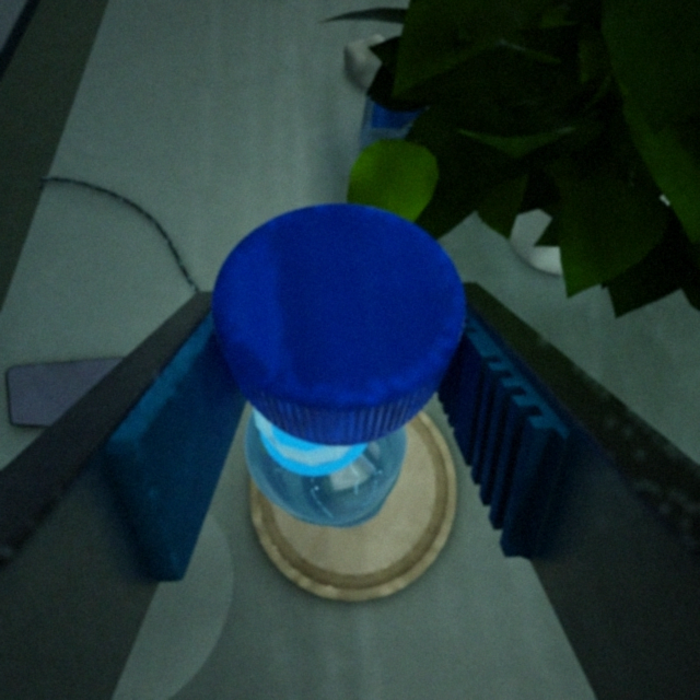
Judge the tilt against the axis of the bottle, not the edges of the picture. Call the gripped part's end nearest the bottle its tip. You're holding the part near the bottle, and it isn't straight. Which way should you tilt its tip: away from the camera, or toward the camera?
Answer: away
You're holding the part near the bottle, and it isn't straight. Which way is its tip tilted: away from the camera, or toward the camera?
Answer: toward
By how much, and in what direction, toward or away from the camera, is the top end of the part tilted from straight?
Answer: 3° away from the camera
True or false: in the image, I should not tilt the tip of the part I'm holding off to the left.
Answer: True
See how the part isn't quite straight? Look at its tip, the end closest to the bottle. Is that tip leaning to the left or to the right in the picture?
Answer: Left
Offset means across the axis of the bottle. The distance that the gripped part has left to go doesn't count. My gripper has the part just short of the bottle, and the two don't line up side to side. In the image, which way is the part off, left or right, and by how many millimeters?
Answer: Right, 11 mm
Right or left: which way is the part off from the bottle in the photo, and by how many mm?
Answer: Right, 11 mm
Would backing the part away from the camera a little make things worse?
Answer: No
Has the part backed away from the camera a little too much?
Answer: No
